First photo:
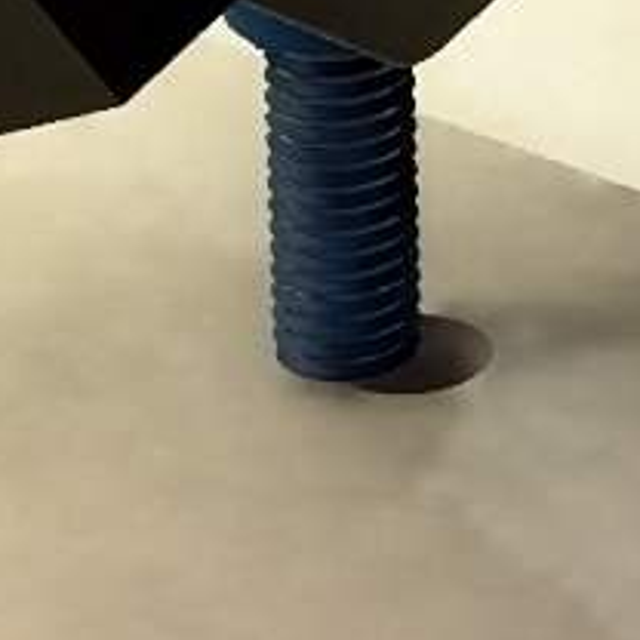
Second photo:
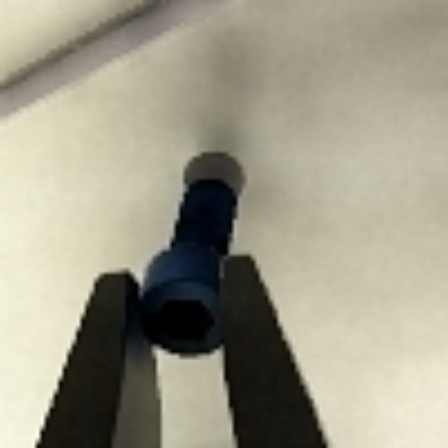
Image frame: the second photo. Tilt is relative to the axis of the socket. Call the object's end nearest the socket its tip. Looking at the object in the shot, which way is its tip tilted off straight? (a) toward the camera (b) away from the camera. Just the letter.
b
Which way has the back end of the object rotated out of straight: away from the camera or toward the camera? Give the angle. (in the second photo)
Toward the camera, 2°
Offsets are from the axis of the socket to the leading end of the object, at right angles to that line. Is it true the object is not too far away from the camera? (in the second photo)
No
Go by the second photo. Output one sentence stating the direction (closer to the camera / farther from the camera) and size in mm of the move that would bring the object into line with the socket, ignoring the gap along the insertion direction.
Move it 3.4 mm closer to the camera.
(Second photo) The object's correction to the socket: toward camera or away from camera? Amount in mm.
Toward camera, 3.4 mm.
